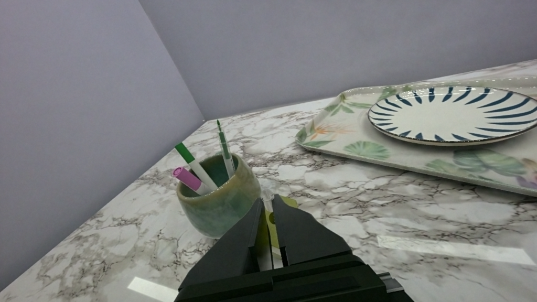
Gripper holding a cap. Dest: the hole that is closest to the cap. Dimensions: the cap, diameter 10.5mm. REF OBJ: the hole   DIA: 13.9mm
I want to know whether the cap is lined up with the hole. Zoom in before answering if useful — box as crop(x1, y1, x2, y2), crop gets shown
crop(220, 150, 320, 250)
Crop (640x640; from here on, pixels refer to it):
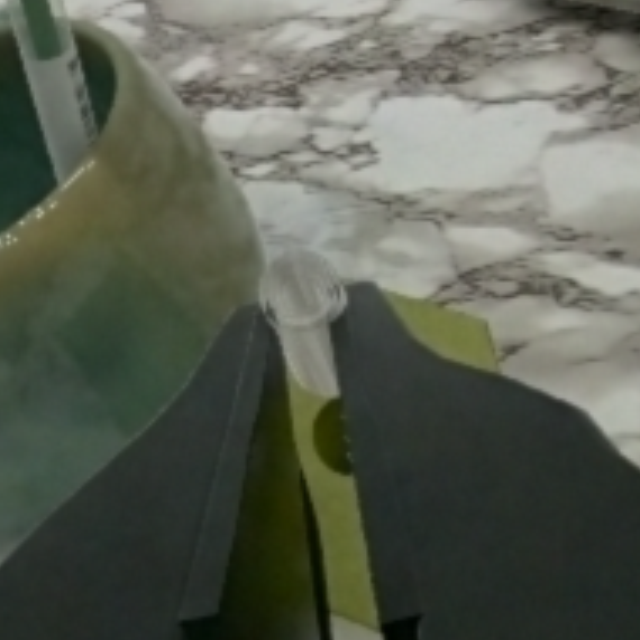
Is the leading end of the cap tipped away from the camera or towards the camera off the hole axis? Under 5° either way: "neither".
away
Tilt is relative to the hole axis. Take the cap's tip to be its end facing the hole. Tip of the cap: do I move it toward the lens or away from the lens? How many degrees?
Toward the lens, 13°
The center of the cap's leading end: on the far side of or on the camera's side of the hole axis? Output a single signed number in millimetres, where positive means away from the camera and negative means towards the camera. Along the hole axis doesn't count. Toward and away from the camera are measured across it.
-2
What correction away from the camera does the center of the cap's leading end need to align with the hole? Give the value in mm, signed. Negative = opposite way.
+2
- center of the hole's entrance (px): (353, 432)
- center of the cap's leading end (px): (328, 358)
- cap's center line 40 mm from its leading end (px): (299, 291)
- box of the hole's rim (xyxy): [312, 391, 395, 476]
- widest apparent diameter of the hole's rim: 86 px
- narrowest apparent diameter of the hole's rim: 83 px
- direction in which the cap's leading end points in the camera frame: [0.09, 0.47, 0.88]
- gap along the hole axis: 34 mm
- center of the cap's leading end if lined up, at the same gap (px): (327, 346)
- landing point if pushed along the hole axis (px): (355, 443)
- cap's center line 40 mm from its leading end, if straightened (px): (283, 212)
